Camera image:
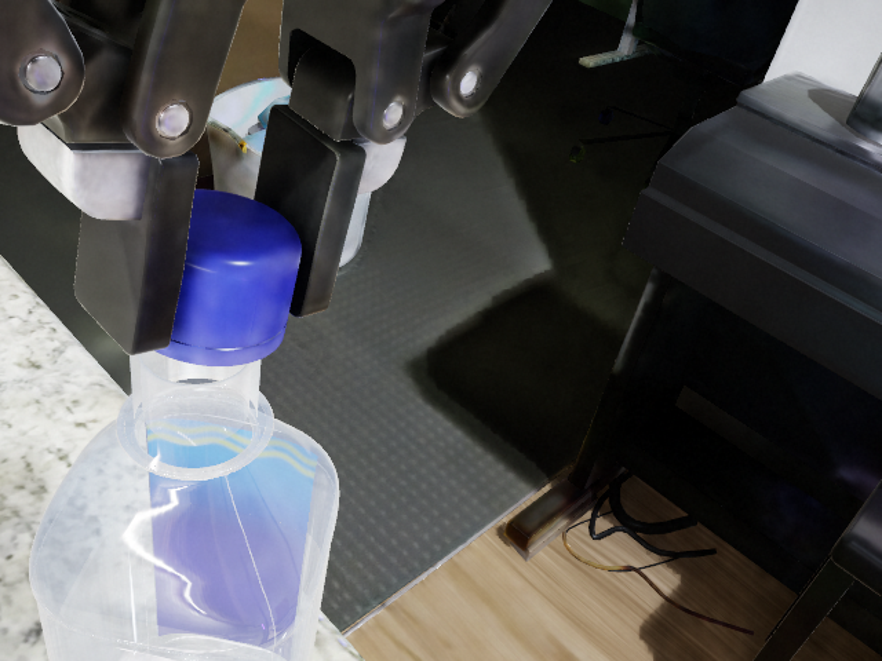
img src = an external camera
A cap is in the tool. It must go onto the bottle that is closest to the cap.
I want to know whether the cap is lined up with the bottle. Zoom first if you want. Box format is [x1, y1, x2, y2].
[70, 180, 370, 480]
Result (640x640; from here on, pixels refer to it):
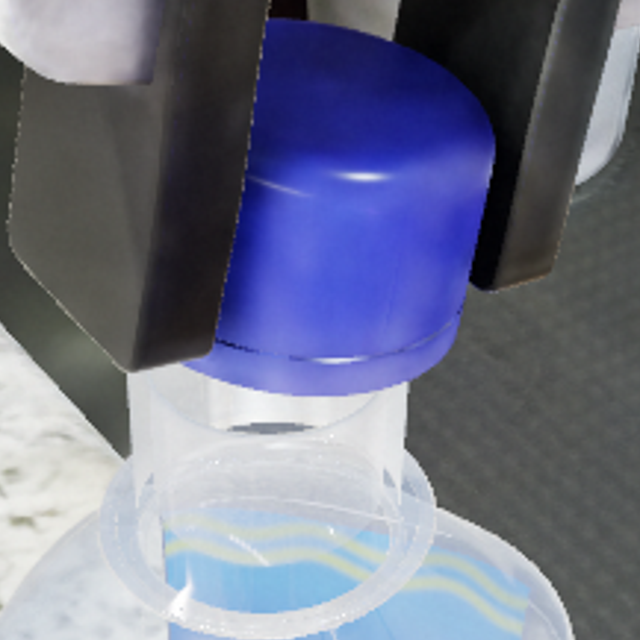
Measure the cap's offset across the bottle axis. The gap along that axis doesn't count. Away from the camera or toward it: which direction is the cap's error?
Away from the camera.
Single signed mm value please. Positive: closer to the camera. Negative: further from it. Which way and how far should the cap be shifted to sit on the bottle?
0.9
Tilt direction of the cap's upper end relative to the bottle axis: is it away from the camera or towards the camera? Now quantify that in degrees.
4.8 deg away
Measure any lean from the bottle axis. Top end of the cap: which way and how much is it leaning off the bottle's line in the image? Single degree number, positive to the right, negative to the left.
7.5°
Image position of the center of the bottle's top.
[270, 355]
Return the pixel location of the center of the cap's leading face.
[291, 298]
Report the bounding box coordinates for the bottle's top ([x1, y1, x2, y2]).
[126, 272, 408, 447]
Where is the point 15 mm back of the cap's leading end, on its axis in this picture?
[315, 157]
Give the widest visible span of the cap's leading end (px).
347
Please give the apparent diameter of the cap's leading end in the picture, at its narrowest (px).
184
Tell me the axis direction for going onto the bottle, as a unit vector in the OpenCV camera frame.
[-0.18, 0.77, 0.61]
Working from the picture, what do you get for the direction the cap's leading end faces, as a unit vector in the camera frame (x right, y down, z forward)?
[-0.29, 0.81, 0.50]
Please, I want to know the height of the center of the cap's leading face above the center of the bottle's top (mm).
6.2
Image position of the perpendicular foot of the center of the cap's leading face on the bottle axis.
[270, 304]
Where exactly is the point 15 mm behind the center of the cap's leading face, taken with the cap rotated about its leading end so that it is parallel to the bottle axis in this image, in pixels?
[292, 163]
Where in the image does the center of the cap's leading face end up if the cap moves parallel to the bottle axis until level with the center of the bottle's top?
[290, 348]
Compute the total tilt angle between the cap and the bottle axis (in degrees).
8.9
